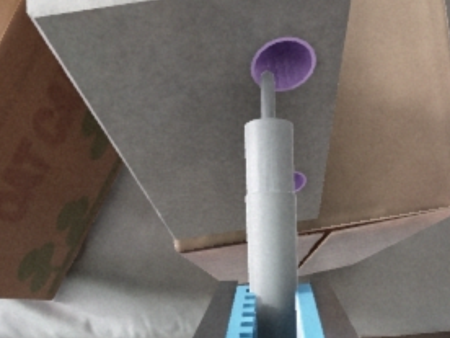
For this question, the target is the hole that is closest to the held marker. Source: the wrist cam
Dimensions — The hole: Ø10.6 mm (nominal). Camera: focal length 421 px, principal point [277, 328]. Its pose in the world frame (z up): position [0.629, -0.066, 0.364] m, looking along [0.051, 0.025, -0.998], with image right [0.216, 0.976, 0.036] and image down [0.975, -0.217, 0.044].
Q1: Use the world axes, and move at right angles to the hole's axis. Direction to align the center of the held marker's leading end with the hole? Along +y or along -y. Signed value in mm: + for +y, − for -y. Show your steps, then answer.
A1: Move right ≈ 3.0 mm, along [0.04, 0.99, 0.13]
Move farther from the camera ≈ 0.0 mm, along [0.26, 0.12, -0.96]
y: 3.0 × 0.99 + 0.0 × 0.12 = 3.0 mm
Answer: +3.0
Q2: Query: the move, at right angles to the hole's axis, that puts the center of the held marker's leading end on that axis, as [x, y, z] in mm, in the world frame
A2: [0.1, 3.0, 0.4]
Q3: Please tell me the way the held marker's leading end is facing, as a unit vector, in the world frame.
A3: [-0.98, 0.18, 0.11]
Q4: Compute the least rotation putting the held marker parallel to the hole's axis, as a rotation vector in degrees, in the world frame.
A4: [-3, -20, 6]
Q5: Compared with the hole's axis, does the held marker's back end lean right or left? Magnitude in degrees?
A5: 9° left
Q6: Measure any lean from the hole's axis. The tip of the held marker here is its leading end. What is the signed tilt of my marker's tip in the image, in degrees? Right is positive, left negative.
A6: 9°
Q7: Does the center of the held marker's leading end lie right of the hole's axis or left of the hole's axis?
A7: left
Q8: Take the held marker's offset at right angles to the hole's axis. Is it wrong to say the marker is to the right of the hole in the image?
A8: Yes
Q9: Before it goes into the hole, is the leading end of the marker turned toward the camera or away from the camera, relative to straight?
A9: toward
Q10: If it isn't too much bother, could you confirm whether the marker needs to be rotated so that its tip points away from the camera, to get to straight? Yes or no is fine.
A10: Yes
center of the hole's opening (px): [283, 66]
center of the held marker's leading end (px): [267, 71]
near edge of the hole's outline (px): [279, 41]
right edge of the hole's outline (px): [312, 59]
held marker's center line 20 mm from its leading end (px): [270, 184]
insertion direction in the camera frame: [-0.15, -0.97, 0.20]
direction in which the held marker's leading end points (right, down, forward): [-0.03, -0.99, -0.15]
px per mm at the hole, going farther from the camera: 4.4
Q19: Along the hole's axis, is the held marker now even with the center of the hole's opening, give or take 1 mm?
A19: yes
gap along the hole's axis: 0.2 mm
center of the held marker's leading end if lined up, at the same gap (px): [283, 67]
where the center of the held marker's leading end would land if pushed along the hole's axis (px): [267, 70]
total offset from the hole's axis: 3.0 mm
